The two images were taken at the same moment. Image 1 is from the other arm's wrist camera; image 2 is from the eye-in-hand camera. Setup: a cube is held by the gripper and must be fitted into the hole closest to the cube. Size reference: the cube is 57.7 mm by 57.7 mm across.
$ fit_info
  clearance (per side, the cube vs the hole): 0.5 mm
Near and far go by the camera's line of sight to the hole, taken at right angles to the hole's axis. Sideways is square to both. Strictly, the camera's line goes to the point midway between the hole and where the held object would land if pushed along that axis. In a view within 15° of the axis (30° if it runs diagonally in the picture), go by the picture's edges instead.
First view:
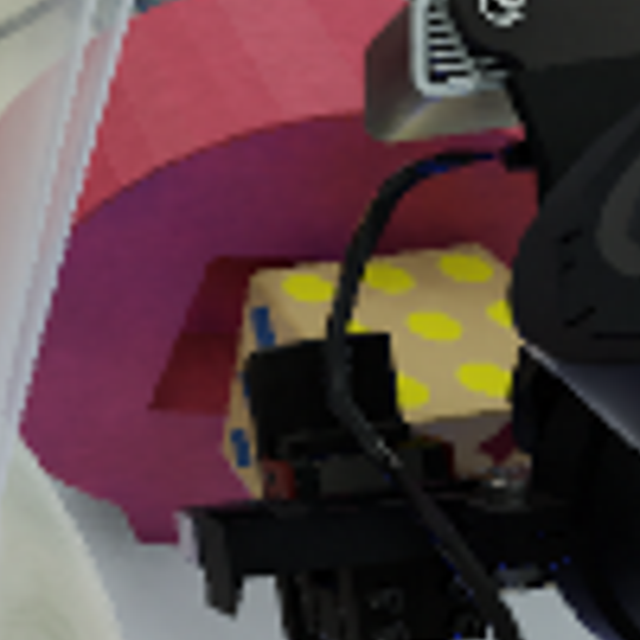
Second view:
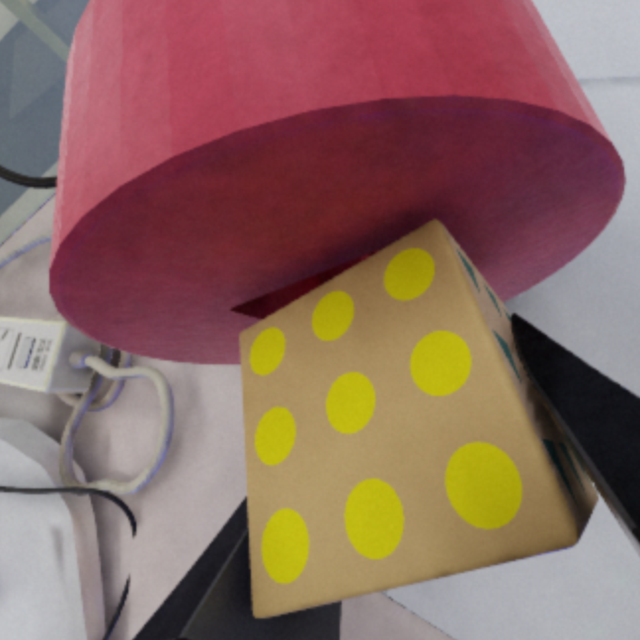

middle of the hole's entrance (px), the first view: (288,341)
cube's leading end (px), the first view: (344,350)
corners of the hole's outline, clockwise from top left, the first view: (211,256), (445,263), (359,417), (145,411)
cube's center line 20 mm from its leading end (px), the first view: (389,400)
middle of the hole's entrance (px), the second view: (366,299)
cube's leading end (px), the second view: (387,316)
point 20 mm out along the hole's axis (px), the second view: (380,359)
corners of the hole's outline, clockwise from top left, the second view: (226,309), (428,229), (468,292), (331,338)
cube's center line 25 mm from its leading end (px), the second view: (412,400)
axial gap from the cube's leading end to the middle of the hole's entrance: 10.0 mm
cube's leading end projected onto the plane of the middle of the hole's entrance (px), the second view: (379,285)
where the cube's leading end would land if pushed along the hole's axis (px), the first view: (329,321)

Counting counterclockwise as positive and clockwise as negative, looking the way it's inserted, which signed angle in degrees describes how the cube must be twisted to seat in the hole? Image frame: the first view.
-7°

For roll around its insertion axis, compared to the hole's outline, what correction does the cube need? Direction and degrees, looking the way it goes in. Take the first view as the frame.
Clockwise 7°

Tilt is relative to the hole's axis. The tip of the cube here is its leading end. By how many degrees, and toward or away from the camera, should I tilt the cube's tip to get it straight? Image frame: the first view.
5 degrees, toward the camera.

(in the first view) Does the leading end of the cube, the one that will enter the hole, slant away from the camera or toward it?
away

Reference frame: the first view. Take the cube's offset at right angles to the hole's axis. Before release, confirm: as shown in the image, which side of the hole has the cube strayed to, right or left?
Right

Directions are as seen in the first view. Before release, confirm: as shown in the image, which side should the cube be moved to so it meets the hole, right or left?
Left

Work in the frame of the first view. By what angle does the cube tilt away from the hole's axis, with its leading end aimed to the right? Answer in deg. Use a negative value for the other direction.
-10

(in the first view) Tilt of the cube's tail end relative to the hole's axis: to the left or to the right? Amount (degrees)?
10 degrees right
